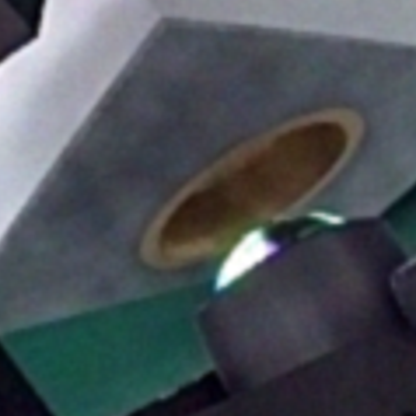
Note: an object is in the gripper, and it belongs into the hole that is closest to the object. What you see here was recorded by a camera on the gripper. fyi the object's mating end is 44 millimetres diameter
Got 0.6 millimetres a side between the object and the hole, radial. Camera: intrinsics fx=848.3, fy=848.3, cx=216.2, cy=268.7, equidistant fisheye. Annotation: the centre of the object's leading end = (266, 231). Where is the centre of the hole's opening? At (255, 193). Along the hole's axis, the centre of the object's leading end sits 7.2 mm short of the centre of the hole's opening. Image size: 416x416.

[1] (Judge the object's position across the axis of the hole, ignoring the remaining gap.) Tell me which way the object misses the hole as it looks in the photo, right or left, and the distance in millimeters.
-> Left, 2.2 millimeters

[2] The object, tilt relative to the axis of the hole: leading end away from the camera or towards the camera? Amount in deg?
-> Away, 1 deg

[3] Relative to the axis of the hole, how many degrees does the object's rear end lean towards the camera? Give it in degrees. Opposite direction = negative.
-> 1

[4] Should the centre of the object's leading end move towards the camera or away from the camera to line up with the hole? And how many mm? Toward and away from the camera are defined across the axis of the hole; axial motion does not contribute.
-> Unclear from this view: probably between 11.0 mm towards and 1.0 mm towards. A closer look or another angle would help.

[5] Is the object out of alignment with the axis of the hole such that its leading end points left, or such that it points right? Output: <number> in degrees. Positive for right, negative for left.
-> 4

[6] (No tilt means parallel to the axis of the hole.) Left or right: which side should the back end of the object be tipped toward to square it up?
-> Right

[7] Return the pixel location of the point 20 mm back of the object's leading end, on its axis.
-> (313, 315)

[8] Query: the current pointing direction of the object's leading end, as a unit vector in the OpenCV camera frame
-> [-0.44, -0.85, 0.28]

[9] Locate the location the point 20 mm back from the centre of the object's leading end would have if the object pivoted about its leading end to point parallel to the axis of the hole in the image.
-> (319, 312)

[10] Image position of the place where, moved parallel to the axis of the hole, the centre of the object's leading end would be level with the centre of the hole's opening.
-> (248, 202)
